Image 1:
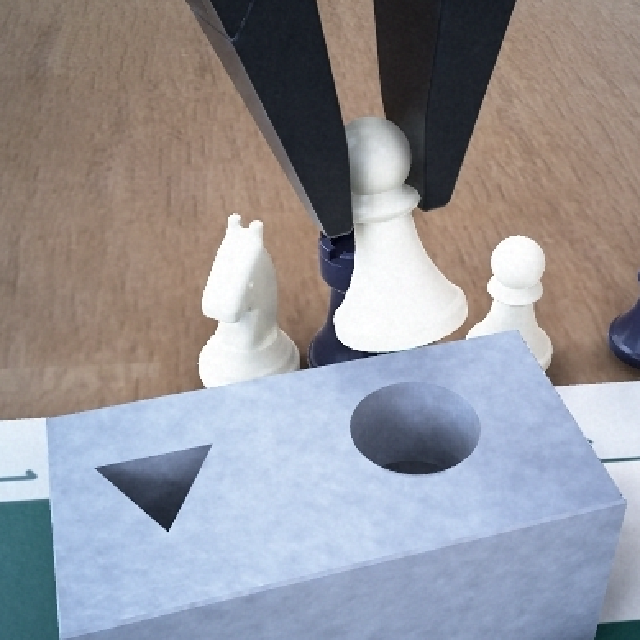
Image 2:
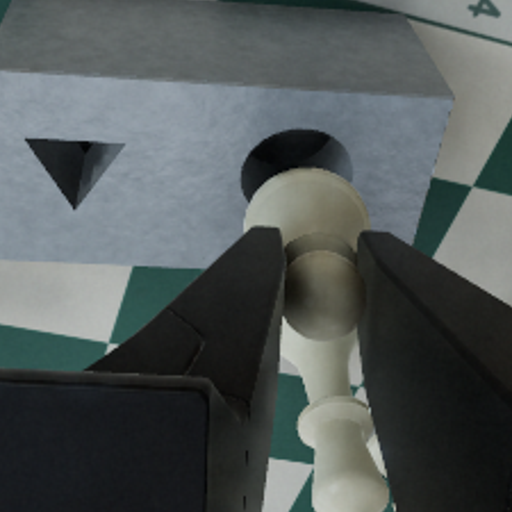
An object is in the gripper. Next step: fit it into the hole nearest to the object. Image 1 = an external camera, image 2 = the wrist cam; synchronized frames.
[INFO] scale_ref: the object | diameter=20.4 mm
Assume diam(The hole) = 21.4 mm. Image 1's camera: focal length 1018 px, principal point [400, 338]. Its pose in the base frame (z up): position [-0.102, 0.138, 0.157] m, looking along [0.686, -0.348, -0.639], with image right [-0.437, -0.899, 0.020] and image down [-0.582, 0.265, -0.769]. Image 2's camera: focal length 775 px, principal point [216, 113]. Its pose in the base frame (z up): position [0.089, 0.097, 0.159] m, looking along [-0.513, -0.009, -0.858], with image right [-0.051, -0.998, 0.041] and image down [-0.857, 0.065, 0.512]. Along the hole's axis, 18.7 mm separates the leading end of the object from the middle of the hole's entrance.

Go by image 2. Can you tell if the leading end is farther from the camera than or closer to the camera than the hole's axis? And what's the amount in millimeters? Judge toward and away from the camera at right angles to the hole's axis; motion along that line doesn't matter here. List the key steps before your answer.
Image 2: leading end at [305, 225], hole at [296, 176]
Image 1: leading end at [402, 326], hole at [415, 426]
Let g be the gap along the axis, d the offset away from image 2's camera, and s the offset to the right in image 2
s ≈ -0.3 mm
In image 2 it looks 8.1 mm out along the axis: 0.59 g + 0.81 d = 8.1
In image 1 it looks 15.2 mm out along the axis: 0.71 g - 0.55 d + 0.44 s = 15.2
Solving: g = 18.8 mm, d = -3.7 mm
=> closer, 3.7 mm
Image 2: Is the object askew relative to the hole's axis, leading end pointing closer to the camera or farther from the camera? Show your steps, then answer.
If it were straight, the object would be seen about 40° from end-on
It's seen about 21° from end-on
Its tail end leans 40 - 21 = 19° closer to the camera, so its leading end points farther from the camera
=> farther
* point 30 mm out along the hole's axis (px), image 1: [421, 278]
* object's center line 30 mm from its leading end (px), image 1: [366, 135]
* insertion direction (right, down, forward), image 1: [-0.02, 0.77, 0.64]
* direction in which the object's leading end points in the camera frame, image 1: [0.17, 0.90, 0.40]
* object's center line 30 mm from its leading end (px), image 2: [324, 306]
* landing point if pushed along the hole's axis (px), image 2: [291, 161]
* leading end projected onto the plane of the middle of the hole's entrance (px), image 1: [400, 413]
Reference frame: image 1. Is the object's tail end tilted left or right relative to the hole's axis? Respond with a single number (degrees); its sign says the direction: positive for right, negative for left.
-12
